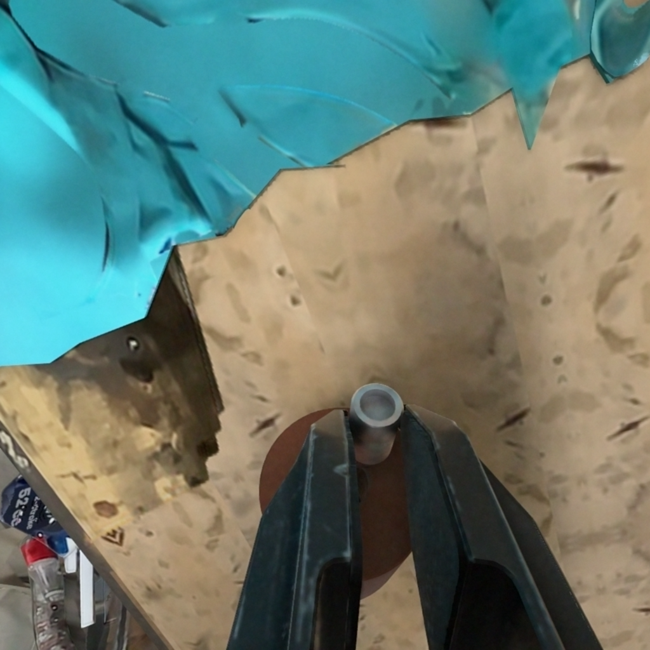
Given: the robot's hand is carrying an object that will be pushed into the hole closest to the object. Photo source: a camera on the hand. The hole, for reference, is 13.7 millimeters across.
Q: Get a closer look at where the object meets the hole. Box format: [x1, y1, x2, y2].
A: [290, 410, 470, 590]
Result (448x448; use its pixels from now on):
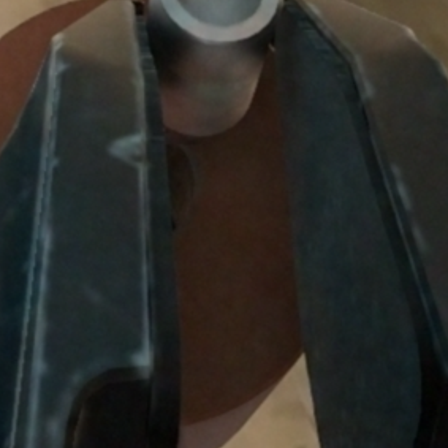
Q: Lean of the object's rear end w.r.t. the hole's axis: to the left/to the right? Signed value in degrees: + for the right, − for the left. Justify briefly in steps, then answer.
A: Leading end at (180,141)
30 mm back along its center line: (211,13)
If it were straight, that would be at (213,17)
The difference has a component of 2.4 px to the left
At about 10.95 px/mm, that's 2.4 / 10.95 = 0.2 mm
Its rear end leans asin(0.2 / 30) = 0° that way
Answer: 0
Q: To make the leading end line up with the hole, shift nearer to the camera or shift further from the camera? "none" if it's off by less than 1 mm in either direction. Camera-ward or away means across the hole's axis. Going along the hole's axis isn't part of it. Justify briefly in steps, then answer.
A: Leading end at (180,141), hole at (136,180)
Gap along the axis ≈ 5.3 mm
Pushed straight in, it lands at (176,159)
Its miss has a component of 31.9 px further from the camera
Scale that way ≈ 8.41 px/mm
Offset = 31.9 / 8.41 = 3.8 mm
Answer: nearer
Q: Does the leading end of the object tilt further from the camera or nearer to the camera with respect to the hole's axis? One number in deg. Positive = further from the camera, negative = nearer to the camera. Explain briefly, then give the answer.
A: If it were straight, the object would be seen about 22° from end-on
It's seen about 23° from end-on
Its rear end leans 23 - 22 = 1° further from the camera, so its leading end points nearer to the camera
Answer: -1
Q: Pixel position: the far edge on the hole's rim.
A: (149,126)
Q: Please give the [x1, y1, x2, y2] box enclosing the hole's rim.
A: [78, 124, 194, 242]
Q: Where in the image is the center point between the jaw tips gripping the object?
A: (201,5)
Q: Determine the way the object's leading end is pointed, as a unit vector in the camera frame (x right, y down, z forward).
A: [-0.03, 0.66, 0.75]
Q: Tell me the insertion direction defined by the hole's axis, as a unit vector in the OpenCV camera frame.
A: [-0.03, 0.65, 0.76]
